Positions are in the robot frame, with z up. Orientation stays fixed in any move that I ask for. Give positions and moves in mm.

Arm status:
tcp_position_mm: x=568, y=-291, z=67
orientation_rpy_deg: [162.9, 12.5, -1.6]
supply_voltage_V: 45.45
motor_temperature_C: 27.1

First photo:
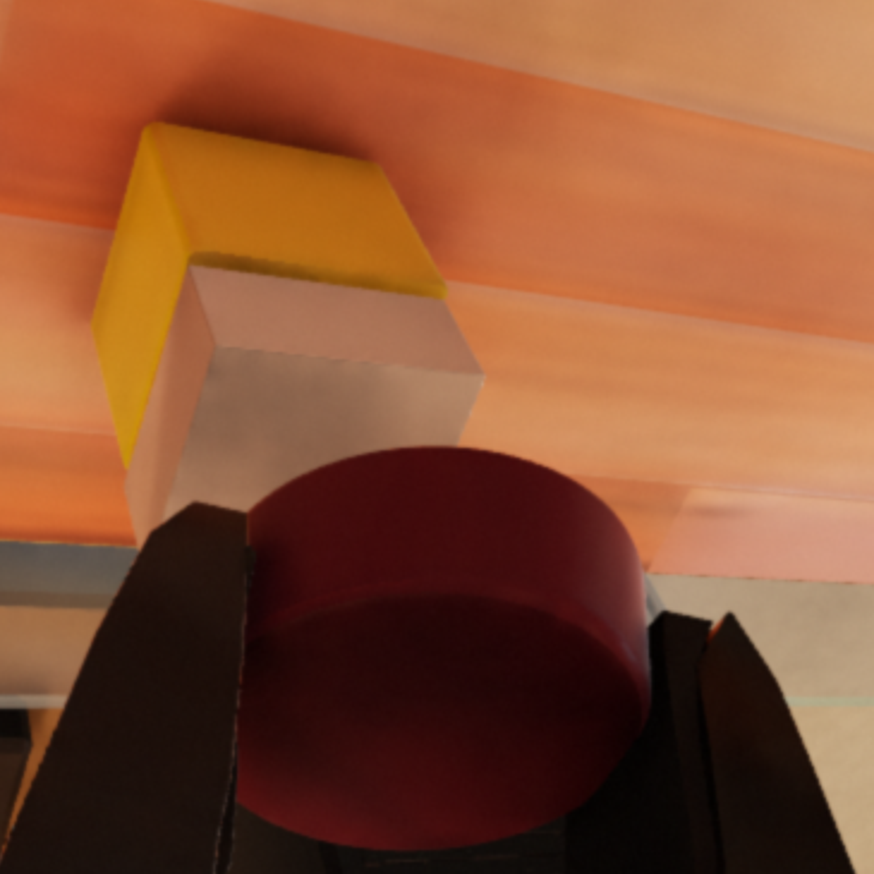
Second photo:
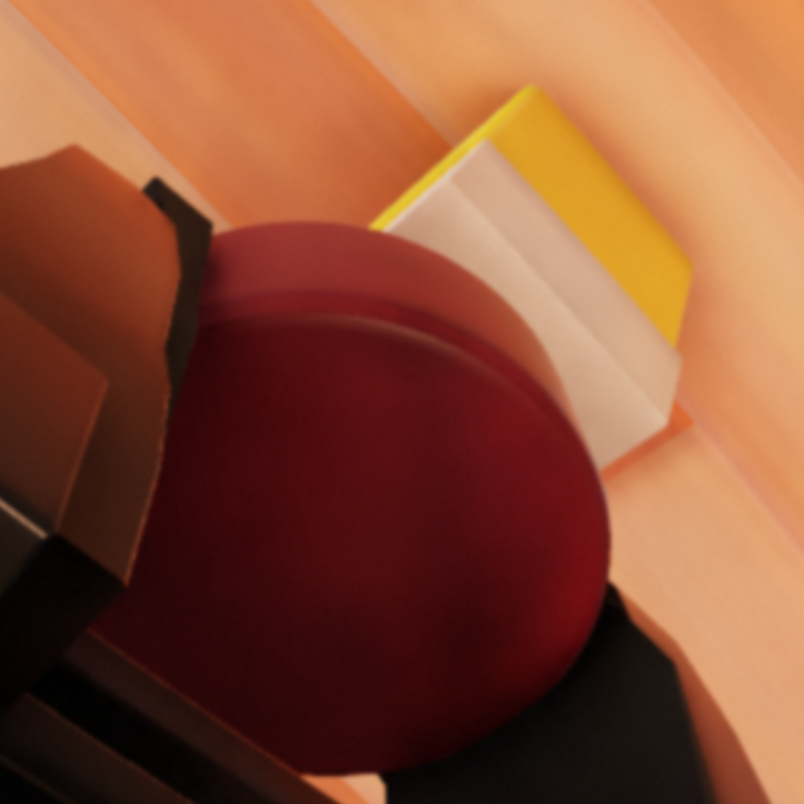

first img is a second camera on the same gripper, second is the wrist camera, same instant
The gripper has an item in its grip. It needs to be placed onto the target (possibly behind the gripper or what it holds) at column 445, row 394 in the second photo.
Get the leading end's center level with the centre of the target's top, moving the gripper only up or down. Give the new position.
x=568, y=-291, z=48

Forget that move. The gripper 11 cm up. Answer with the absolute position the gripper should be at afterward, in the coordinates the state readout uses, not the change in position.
x=568, y=-291, z=177
